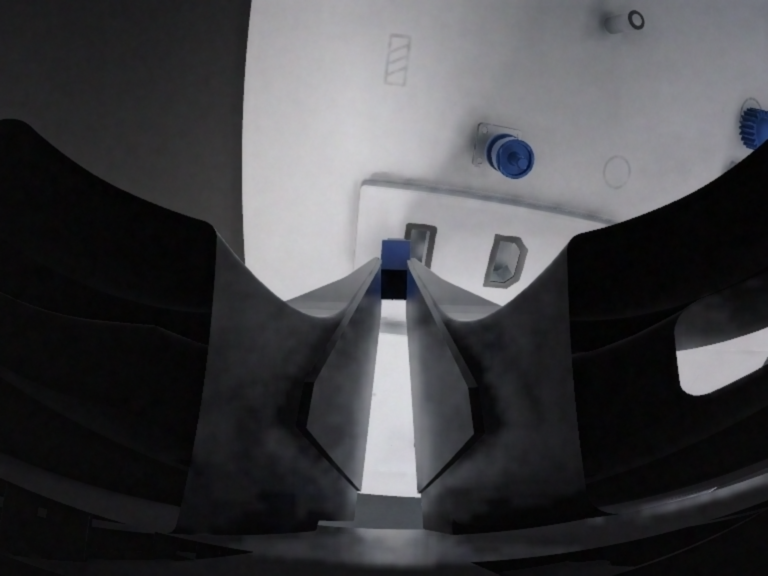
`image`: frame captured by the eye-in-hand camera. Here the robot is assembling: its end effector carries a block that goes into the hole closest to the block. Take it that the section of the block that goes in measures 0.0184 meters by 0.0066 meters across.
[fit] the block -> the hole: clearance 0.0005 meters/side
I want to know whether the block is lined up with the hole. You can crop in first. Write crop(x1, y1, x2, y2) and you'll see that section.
crop(330, 220, 450, 340)
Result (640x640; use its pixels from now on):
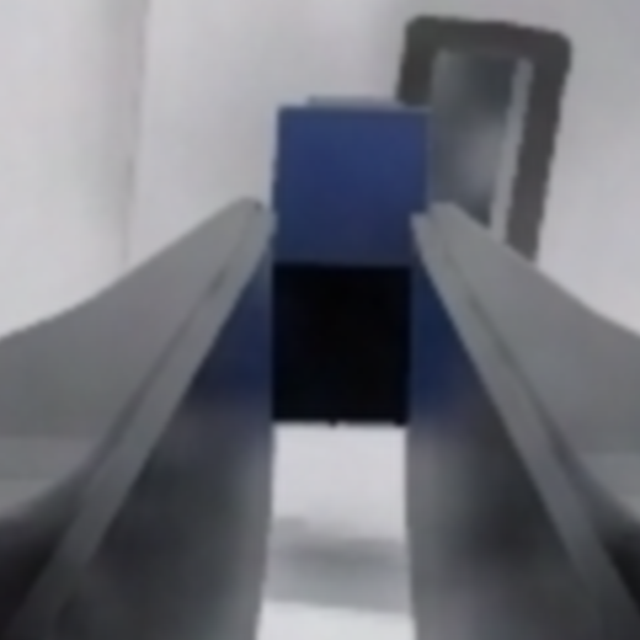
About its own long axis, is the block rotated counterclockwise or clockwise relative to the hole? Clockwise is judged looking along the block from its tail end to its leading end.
Counterclockwise
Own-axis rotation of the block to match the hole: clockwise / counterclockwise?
Clockwise
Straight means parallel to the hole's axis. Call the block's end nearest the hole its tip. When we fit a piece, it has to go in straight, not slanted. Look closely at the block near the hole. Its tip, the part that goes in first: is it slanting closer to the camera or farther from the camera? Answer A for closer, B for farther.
B
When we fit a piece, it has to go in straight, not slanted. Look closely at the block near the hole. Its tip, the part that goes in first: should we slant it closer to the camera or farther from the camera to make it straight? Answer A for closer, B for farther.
A
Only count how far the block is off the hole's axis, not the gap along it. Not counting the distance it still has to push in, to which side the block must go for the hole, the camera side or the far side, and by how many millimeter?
To the far side, 1.2 mm.
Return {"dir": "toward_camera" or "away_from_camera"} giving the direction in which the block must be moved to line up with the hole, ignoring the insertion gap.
{"dir": "away_from_camera"}
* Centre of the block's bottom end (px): [351, 226]
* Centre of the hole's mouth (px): [466, 176]
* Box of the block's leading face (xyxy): [301, 96, 402, 353]
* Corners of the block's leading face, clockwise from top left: [306, 96], [402, 98], [393, 353], [301, 350]
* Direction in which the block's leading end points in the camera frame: [0.04, -0.32, 0.95]
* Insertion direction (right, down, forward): [0.03, -0.48, 0.88]
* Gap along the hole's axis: 10.3 mm
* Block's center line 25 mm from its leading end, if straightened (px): [349, 405]
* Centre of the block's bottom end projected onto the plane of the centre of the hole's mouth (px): [351, 168]
